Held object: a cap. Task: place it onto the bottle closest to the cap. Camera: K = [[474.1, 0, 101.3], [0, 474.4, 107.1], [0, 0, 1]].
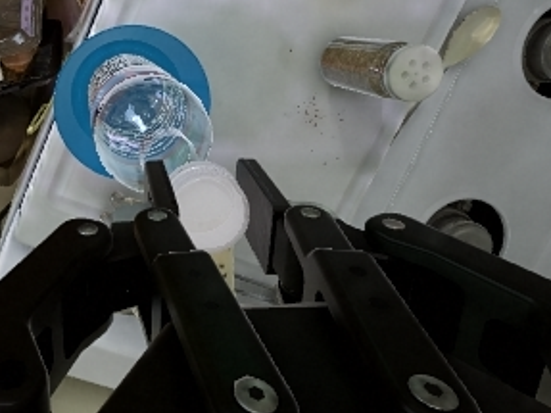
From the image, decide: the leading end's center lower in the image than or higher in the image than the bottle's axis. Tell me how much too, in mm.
lower, 0.7 mm

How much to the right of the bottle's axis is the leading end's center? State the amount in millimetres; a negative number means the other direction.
1.3

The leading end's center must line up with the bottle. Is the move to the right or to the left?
left
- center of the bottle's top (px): (171, 162)
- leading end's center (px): (199, 200)
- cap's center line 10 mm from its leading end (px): (205, 210)
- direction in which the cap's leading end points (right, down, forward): [0.01, -0.15, 0.99]
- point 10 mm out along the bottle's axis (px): (176, 169)
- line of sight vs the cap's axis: 22.3°
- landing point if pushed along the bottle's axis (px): (174, 163)
